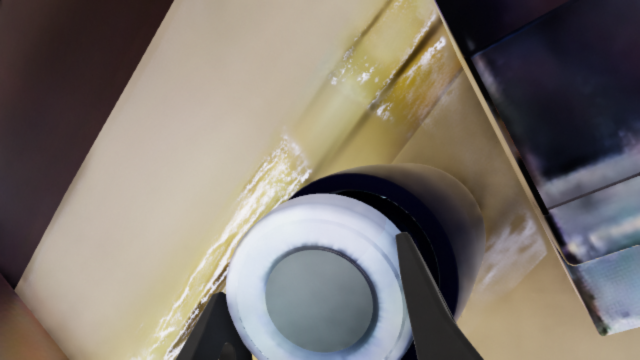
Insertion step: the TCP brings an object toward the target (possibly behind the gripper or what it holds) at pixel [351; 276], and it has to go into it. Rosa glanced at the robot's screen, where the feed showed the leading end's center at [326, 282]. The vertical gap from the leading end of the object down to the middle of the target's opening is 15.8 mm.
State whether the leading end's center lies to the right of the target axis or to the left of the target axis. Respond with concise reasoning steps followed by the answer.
Leading end at [326, 282], target at [351, 276]
Gap along the axis ≈ 15.8 mm
Pushed straight in, it lands at [343, 271]
Its miss has a component of 7.9 px to the left
Scale that way ≈ 2.63 px/mm
Offset = 7.9 / 2.63 = 3.0 mm
Final answer: Left

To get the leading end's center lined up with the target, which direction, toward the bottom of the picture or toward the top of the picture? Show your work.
Leading end at [326, 282], target at [351, 276]
Gap along the axis ≈ 15.8 mm
Pushed straight in, it lands at [343, 271]
Its miss has a component of 3.4 px toward the top of the picture
Scale that way ≈ 2.75 px/mm
Offset = 3.4 / 2.75 = 1.2 mm
Final answer: Down

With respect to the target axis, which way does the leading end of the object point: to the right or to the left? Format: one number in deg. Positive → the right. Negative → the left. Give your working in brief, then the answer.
Leading end at [326, 282]
10 mm back along its center line: [320, 295]
If it were straight, that would be at [314, 290]
The difference has a component of 5.7 px to the right
At about 3.01 px/mm, that's 5.7 / 3.01 = 1.9 mm
Its tail end leans asin(1.9 / 10) = 11° that way, so its leading end points to the left
Final answer: -11

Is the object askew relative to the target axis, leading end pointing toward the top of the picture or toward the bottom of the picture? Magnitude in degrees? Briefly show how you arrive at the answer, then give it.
Leading end at [326, 282]
10 mm back along its center line: [320, 295]
If it were straight, that would be at [314, 290]
The difference has a component of 5.1 px toward the bottom of the picture
At about 3.22 px/mm, that's 5.1 / 3.22 = 1.6 mm
Its tail end leans asin(1.6 / 10) = 9° that way, so its leading end points toward the top of the picture
Final answer: 9° up

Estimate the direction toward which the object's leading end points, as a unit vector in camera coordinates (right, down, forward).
[0.21, -0.19, 0.96]

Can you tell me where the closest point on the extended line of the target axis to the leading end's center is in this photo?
[335, 287]

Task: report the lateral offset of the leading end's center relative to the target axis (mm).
3.3
